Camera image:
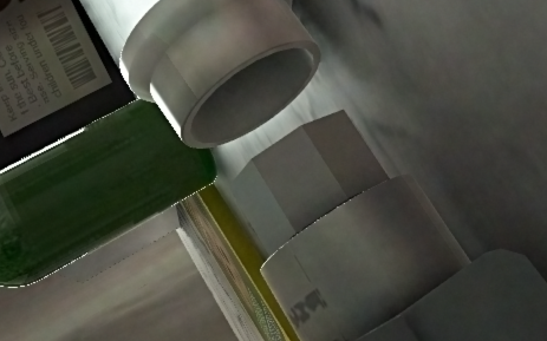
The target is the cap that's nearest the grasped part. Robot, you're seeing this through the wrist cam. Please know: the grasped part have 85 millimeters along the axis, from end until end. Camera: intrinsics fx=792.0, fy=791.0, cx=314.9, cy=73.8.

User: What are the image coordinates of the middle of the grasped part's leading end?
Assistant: [291, 151]

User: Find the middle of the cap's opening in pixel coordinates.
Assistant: [253, 97]

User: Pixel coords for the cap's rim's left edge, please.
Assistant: [193, 139]

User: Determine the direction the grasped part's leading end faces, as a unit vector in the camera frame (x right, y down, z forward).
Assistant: [-0.53, -0.80, 0.30]

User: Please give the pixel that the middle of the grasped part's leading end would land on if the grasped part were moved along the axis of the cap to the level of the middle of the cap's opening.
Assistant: [249, 91]

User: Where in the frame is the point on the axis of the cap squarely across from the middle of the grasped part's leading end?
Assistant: [295, 155]

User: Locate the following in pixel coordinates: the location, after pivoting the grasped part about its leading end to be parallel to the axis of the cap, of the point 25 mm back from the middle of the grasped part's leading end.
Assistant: [381, 277]

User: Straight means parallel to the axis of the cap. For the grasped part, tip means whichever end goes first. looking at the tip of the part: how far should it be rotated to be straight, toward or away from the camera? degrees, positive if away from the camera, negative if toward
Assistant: +3.5°

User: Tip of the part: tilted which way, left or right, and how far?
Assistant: 3.1° to the right

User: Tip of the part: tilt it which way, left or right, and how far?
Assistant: 3.1° to the left

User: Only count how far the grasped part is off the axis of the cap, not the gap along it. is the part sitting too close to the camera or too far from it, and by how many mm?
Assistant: too close to the camera, 3.0 mm

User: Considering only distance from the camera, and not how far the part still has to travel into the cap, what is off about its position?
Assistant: It is too close to the camera
